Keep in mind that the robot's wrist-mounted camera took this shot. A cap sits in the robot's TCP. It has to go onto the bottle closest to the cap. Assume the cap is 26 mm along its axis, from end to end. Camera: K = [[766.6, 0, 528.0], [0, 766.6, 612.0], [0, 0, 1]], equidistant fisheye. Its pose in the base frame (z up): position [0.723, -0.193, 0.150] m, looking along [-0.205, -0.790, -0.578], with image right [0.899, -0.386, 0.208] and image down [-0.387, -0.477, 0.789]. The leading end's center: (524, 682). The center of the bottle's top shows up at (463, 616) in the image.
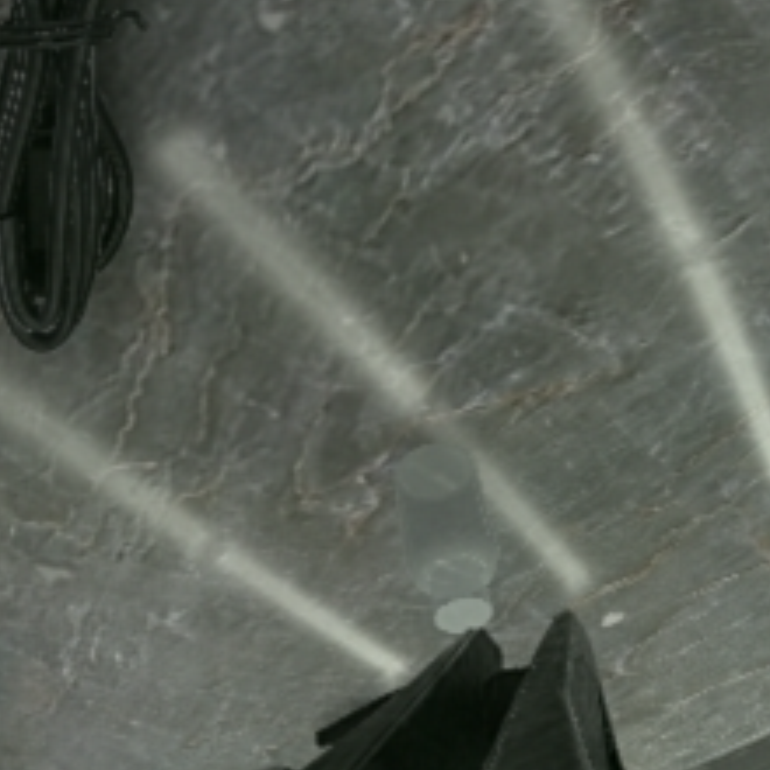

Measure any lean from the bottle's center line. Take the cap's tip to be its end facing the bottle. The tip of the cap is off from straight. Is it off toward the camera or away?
toward
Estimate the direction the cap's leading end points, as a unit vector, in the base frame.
[0.20, 0.07, -0.98]
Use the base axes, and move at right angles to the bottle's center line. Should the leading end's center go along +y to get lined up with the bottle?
yes
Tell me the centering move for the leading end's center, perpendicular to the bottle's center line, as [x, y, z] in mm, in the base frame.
[-8.7, 1.7, 0.0]
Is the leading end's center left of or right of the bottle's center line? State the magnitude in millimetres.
8.8 mm right
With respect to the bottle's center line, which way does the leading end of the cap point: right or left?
right
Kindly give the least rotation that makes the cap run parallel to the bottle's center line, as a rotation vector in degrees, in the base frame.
[-4, 12, 0]
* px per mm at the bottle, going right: 5.0
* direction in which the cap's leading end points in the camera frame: [-0.05, -0.88, 0.47]
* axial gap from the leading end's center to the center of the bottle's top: 18.9 mm
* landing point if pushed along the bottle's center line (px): (505, 603)
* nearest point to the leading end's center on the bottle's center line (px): (479, 695)
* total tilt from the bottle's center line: 12°
